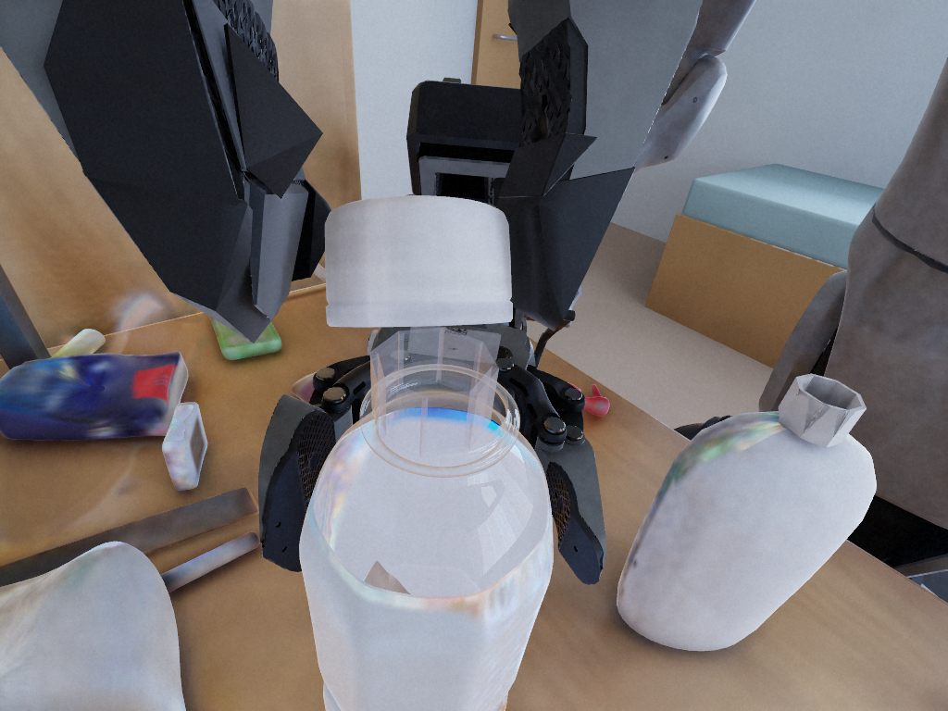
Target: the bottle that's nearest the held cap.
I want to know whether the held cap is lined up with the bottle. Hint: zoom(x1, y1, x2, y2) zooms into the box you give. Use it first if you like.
zoom(240, 190, 660, 610)
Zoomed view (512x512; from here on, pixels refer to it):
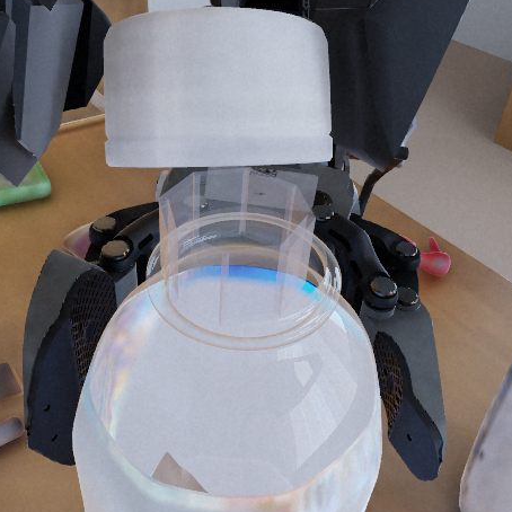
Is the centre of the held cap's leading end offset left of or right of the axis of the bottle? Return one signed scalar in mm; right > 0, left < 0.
-2.5
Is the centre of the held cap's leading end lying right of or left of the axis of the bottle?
Left
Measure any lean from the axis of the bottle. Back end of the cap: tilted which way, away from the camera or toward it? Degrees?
Away from the camera, 29°
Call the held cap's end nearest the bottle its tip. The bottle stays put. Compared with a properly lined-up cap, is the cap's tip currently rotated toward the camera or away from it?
The tip is rotated 29° toward the camera.
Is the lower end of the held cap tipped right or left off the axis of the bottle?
Right
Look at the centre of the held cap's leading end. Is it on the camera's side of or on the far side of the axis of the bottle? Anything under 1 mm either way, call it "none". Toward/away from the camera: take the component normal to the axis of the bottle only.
Camera's side
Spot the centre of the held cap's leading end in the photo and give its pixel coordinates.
(221, 162)
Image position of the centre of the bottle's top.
(236, 207)
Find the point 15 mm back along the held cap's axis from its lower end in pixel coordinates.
(218, 48)
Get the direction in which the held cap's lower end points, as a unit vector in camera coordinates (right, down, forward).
[0.02, 0.99, 0.10]
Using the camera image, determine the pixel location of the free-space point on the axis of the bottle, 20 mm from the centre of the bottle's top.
(244, 87)
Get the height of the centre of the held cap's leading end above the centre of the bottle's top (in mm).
11.6 mm
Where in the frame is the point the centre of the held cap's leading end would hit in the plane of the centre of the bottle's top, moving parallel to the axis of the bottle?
(218, 230)
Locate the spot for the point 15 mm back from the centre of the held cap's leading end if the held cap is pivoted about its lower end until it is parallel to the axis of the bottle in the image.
(226, 55)
